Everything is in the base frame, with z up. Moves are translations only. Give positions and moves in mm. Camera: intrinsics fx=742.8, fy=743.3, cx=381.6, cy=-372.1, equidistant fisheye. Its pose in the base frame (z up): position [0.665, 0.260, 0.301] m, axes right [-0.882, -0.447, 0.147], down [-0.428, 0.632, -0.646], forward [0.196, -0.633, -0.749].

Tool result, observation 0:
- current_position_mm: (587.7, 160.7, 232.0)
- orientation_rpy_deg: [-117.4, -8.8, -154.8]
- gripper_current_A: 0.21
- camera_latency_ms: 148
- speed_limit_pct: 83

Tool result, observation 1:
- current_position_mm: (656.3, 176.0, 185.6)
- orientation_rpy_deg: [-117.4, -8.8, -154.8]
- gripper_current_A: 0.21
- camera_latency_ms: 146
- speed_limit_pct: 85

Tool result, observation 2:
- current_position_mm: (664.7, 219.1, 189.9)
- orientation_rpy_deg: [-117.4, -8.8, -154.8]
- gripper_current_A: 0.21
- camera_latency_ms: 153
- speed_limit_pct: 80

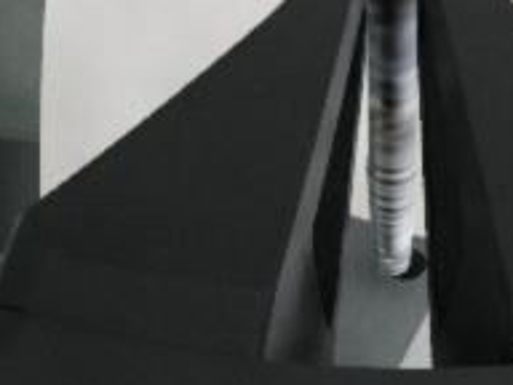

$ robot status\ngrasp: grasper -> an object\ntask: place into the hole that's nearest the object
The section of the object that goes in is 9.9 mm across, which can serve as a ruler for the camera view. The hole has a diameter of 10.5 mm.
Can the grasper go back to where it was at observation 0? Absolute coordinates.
(587.7, 160.7, 232.0)

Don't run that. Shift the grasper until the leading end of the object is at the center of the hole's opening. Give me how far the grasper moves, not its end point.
(-5.3, -1.2, -9.6)
